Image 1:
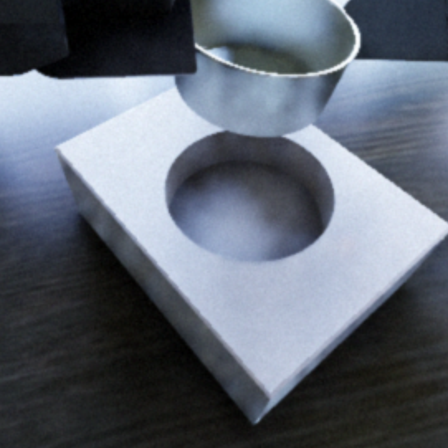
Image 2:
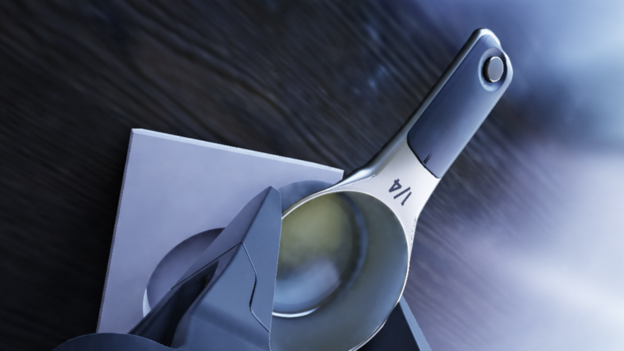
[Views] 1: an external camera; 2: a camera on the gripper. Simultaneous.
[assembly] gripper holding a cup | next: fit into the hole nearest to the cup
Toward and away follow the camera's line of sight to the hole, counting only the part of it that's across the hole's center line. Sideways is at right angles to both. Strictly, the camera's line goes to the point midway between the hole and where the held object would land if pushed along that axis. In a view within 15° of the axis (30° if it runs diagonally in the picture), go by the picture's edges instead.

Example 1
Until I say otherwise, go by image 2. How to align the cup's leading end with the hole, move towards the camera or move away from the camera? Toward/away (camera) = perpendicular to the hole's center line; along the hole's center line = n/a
away
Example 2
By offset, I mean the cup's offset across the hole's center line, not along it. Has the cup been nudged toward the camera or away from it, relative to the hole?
Toward it
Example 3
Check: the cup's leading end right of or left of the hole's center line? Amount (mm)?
right, 34.8 mm
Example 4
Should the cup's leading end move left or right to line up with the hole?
left
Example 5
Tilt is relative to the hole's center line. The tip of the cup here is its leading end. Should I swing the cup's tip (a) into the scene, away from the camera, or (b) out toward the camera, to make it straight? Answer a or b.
a
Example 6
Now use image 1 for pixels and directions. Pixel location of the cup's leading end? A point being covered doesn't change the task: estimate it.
[249, 87]
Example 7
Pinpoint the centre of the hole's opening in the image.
[249, 188]
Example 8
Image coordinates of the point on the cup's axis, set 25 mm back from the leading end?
[266, 19]
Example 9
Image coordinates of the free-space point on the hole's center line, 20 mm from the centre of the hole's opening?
[256, 145]
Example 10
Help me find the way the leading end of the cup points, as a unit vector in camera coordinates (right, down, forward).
[-0.12, 0.57, 0.81]
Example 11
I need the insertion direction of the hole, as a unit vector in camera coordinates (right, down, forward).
[-0.02, 0.56, 0.83]
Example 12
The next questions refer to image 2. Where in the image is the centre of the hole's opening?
[223, 298]
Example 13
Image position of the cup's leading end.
[302, 249]
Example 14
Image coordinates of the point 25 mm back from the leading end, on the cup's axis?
[334, 279]
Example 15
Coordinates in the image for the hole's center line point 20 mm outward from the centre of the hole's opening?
[230, 324]
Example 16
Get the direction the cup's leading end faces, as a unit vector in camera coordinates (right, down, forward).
[-0.43, -0.19, 0.88]
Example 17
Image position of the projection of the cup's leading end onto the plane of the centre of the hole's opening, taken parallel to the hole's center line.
[291, 238]
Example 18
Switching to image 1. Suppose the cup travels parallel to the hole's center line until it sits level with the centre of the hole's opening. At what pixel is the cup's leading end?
[246, 117]
